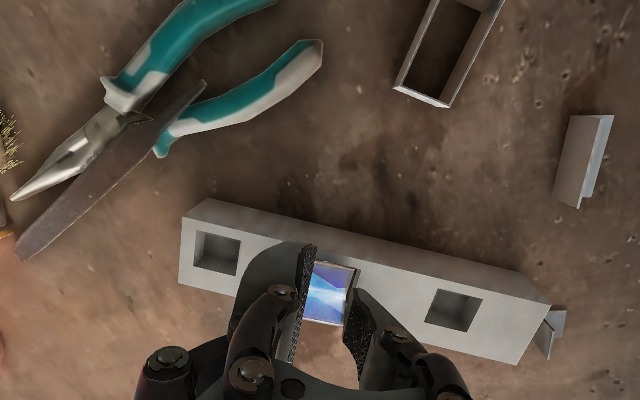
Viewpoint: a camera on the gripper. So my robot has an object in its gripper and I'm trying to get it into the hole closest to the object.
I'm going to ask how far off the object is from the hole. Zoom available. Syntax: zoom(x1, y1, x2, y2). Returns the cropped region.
zoom(270, 210, 400, 340)
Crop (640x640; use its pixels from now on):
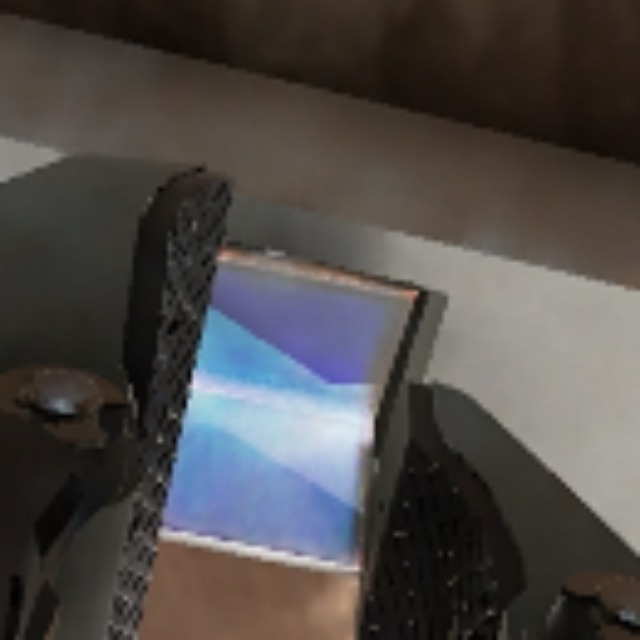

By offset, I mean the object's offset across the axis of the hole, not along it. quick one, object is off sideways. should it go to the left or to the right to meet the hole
to the right

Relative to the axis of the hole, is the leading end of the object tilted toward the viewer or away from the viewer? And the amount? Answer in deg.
9.8° toward

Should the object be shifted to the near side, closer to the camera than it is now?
No

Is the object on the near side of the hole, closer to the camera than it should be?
Yes

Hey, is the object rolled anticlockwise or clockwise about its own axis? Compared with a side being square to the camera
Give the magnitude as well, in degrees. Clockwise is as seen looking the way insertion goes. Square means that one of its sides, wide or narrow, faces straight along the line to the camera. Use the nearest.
8.6° clockwise

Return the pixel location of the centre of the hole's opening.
(314, 355)

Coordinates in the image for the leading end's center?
(289, 335)

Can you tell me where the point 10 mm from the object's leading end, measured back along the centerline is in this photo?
(283, 410)

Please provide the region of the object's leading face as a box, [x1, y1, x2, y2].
[170, 239, 416, 424]

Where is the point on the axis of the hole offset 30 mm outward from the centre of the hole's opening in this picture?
(299, 553)

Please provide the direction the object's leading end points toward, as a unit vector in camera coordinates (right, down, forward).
[0.08, -0.48, 0.87]

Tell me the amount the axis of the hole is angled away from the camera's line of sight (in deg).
34.1

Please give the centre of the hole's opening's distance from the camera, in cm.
16.3 cm

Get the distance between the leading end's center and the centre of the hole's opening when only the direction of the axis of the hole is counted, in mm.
8

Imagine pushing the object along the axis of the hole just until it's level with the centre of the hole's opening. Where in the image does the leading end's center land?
(294, 291)
